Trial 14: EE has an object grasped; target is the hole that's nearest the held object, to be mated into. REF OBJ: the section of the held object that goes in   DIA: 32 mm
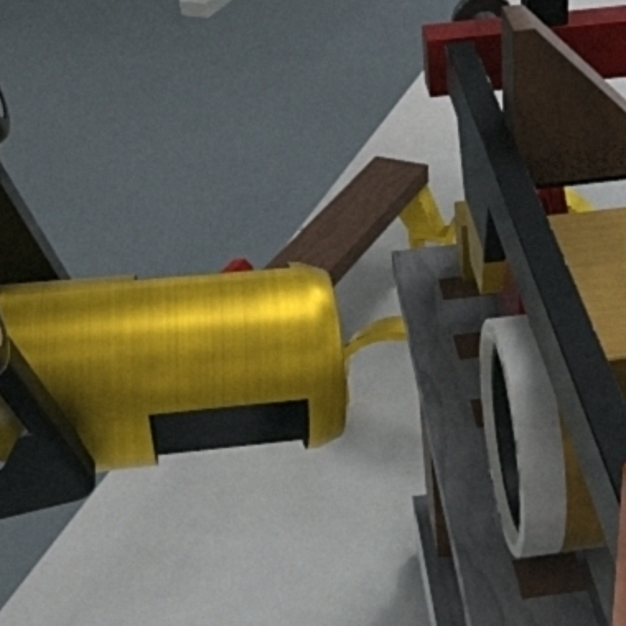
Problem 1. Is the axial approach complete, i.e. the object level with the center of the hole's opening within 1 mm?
no

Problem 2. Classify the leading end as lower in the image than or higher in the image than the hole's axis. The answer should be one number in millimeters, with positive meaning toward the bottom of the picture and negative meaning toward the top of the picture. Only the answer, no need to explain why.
-18

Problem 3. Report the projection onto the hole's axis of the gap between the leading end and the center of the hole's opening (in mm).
26 mm

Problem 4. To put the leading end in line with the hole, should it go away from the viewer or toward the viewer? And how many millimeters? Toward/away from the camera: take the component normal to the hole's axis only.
Can't tell exactly from this view: somewhere between 10 mm toward and 0 mm. I'd look again from closer, or from another side.

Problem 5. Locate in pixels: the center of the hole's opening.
[501, 437]

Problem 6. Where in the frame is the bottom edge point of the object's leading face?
[342, 438]

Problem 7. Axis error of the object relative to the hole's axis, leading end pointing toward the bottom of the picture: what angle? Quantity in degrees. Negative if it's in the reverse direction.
+2

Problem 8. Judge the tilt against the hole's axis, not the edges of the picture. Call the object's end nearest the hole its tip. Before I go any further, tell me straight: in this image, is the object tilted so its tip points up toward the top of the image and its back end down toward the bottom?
No

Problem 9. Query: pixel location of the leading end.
[333, 353]

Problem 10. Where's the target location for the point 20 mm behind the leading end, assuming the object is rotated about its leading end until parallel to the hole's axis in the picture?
[217, 369]

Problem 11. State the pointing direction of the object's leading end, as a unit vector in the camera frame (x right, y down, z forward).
[0.97, -0.11, 0.20]

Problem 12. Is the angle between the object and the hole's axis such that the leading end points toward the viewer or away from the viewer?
away

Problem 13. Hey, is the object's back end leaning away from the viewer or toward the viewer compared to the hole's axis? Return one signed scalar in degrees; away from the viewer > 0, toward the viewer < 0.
-7

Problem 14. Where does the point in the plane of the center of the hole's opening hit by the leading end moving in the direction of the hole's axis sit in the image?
[483, 333]

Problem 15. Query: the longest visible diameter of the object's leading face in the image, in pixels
172 px

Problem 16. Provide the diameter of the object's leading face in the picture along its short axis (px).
19 px

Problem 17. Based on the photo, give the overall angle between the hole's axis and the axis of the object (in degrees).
7°

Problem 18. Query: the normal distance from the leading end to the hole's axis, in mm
19 mm
